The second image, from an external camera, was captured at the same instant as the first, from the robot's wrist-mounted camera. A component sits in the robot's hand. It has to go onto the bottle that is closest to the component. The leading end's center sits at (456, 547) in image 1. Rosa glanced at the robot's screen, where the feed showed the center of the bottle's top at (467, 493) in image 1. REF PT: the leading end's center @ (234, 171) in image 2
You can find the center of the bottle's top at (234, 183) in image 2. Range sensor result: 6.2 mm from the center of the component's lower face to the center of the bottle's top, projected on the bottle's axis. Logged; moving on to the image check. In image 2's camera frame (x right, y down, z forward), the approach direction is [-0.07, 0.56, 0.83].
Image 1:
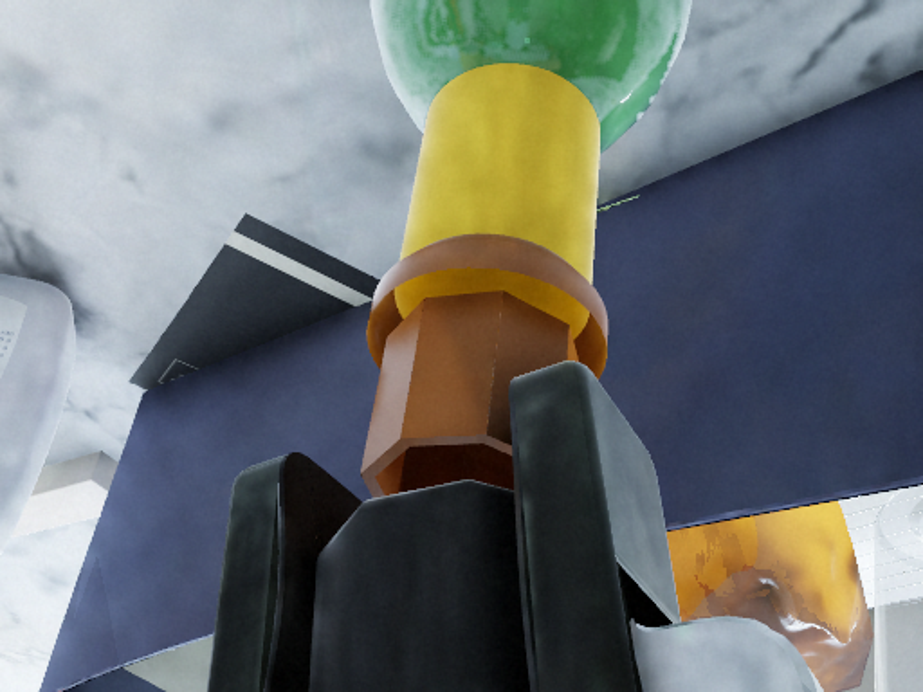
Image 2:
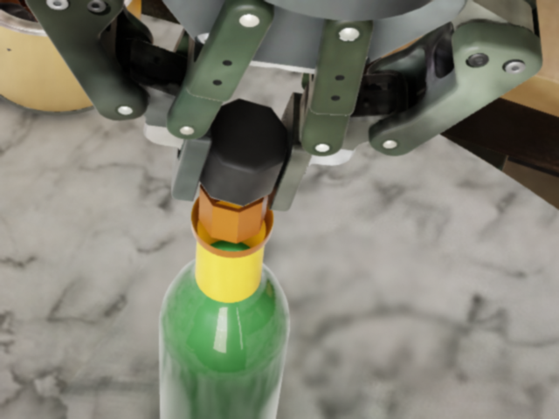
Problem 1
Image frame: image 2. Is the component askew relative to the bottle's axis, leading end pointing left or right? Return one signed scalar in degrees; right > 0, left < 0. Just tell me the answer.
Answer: -8.2

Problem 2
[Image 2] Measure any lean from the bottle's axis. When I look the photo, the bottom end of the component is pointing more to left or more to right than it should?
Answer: left

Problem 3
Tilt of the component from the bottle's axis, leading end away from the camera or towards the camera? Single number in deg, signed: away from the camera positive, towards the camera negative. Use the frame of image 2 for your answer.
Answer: 2.7

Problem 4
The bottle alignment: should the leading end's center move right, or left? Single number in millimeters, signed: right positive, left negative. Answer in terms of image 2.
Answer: 0.4
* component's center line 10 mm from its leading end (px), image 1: (460, 642)
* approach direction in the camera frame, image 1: [0.11, -0.78, 0.62]
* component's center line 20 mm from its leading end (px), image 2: (246, 136)
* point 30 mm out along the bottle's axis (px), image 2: (239, 125)
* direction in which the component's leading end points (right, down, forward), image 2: [-0.21, 0.50, 0.84]
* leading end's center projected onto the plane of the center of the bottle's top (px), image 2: (233, 182)
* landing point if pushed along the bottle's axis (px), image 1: (463, 492)
